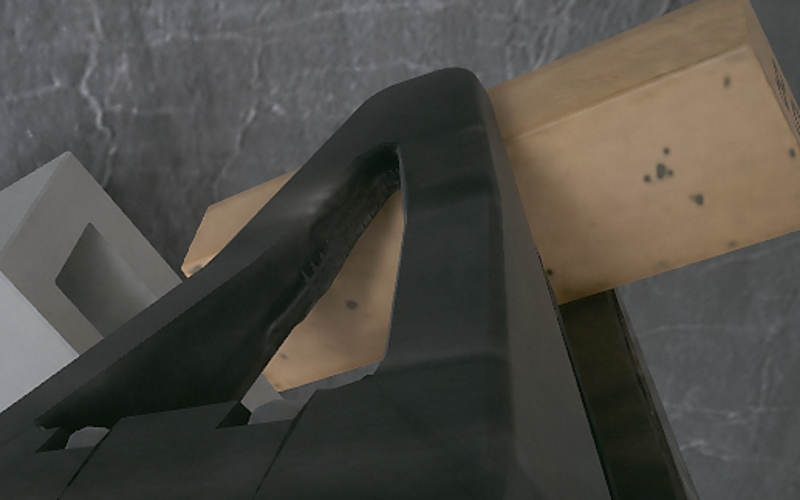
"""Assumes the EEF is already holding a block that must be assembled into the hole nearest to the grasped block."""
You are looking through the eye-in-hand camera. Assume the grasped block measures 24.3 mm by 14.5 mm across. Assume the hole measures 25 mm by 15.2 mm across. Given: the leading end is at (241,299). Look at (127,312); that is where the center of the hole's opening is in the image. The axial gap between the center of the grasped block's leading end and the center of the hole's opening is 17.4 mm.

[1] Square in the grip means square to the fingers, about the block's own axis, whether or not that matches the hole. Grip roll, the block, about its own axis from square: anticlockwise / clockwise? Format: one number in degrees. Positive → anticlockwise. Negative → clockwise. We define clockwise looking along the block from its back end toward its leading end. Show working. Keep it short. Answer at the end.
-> Across its leading end, its midline runs from (192,236) to (287,359)
Square in the fingers, that would run from (189,244) to (289,351)
So it's rolled about 8° clockwise
Final answer: -8
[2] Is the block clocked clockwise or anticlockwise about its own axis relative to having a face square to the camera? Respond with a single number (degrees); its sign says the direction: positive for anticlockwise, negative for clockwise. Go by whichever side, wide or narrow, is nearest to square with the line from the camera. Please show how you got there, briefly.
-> Across its leading end, its midline runs from (192,236) to (287,359)
Square to the camera, that would run from (212,218) to (271,381)
So it's rolled about 31° anticlockwise
Final answer: 31
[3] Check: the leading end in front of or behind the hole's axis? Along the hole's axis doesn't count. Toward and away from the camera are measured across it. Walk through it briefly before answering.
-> Leading end at (241,299), hole at (127,312)
Gap along the axis ≈ 17.4 mm
Pushed straight in, it lands at (150,342)
Its miss has a component of 7.9 px away from the viewer
Scale that way ≈ 4.07 px/mm
Offset = 7.9 / 4.07 = 1.9 mm
Final answer: behind
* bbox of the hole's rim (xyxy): [53, 221, 192, 405]
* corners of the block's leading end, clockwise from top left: (206,205), (298,326), (276,394), (177,269)
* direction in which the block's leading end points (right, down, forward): [-0.81, 0.32, 0.49]
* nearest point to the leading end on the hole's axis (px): (217,267)
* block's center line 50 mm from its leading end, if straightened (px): (562,147)
